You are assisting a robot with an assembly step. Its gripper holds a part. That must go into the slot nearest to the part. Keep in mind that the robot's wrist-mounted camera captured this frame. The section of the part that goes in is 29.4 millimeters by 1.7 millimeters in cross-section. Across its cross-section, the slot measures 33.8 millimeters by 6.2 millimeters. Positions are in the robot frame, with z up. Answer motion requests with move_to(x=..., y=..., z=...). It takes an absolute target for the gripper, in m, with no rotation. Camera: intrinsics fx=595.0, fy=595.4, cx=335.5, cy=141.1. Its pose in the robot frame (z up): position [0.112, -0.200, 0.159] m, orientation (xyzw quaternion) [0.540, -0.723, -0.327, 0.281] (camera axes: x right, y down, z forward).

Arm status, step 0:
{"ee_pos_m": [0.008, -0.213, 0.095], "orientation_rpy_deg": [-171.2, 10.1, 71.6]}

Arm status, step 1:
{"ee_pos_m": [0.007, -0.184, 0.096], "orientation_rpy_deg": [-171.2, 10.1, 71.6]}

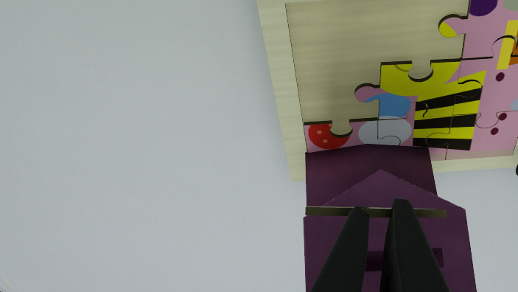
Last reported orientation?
[-171.2, 10.1, 71.6]

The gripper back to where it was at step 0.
move_to(x=0.008, y=-0.213, z=0.095)

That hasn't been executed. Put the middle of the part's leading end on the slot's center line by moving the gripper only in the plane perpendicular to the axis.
move_to(x=0.002, y=-0.193, z=0.104)

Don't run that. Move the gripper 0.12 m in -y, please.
move_to(x=0.007, y=-0.304, z=0.096)
